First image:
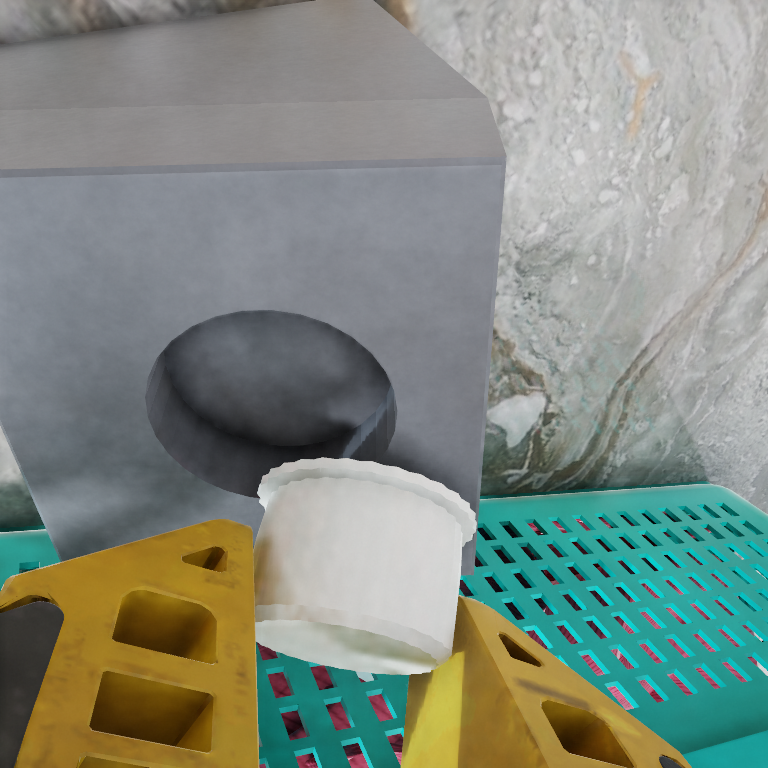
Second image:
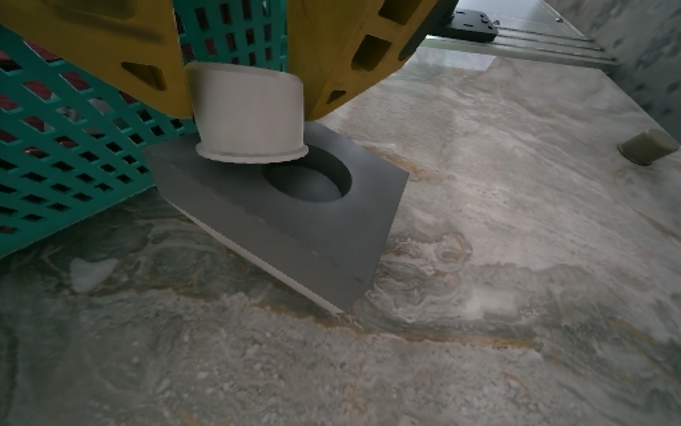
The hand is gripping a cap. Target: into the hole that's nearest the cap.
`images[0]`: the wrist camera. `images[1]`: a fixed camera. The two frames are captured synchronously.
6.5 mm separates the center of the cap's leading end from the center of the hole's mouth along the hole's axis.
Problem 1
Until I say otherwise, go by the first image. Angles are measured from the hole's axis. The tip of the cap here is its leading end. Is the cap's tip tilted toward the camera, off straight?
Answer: Yes.
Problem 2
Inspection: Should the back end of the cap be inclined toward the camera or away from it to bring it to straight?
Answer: The back end should be inclined 21° toward the camera.
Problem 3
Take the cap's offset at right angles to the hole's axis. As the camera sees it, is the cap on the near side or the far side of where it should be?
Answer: the far side
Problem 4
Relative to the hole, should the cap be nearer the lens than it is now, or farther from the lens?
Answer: Nearer
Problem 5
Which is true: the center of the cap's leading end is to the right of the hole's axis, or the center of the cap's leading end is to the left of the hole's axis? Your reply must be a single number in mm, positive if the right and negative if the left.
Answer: 15.0
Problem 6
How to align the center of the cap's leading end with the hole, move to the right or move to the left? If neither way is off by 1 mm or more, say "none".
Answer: left
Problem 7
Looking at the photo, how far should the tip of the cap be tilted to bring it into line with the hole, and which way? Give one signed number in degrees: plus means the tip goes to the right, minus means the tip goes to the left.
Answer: -8°
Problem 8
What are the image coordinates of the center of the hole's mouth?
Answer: [272, 414]
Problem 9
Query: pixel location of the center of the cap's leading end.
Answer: [367, 507]
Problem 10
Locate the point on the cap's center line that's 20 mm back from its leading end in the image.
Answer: [342, 642]
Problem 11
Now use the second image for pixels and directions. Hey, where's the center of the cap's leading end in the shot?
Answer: [257, 149]
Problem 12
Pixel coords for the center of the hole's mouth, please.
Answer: [308, 168]
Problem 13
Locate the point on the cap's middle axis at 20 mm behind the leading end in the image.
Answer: [248, 75]
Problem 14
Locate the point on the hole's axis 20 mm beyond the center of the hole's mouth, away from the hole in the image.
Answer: [321, 119]
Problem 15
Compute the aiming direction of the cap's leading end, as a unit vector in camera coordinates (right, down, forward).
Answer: [-0.08, 0.87, 0.48]
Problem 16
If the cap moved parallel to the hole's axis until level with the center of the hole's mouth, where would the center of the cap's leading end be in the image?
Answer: [256, 165]
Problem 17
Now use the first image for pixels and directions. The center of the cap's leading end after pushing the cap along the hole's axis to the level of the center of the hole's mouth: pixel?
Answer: [367, 476]
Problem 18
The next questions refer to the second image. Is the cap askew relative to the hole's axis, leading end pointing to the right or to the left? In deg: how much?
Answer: right, 11°
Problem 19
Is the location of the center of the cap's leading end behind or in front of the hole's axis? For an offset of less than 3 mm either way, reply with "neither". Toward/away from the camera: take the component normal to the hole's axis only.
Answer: in front
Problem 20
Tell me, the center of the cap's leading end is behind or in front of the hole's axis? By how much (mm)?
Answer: in front, 4.8 mm
